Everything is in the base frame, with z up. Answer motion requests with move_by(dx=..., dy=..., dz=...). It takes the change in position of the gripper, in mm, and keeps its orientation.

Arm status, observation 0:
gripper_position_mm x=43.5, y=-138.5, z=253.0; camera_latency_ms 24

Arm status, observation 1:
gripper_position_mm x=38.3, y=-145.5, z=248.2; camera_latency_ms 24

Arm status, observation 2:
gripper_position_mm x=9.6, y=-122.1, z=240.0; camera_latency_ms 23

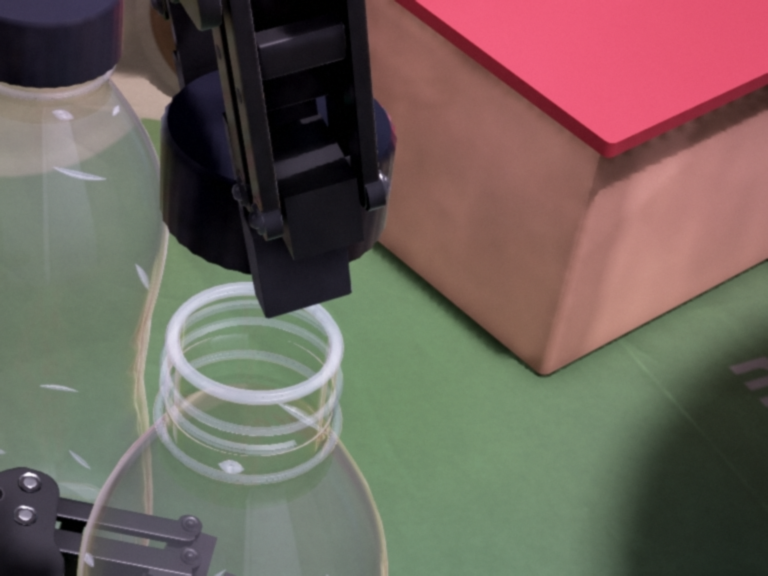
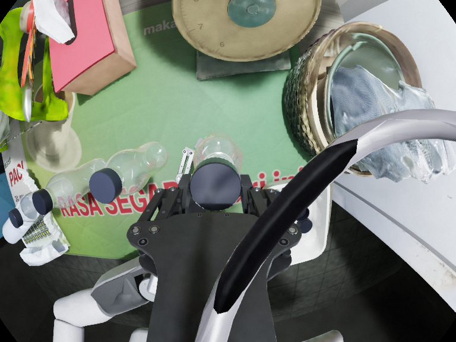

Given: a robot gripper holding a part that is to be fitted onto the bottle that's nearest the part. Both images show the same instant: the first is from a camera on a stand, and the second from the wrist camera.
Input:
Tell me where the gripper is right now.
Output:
x=9.6, y=-122.1, z=240.0

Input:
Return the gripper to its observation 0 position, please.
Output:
move_by(dx=33.9, dy=-16.4, dz=13.0)

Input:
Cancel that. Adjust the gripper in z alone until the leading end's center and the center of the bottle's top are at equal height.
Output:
move_by(dx=0.0, dy=0.0, dz=-28.9)
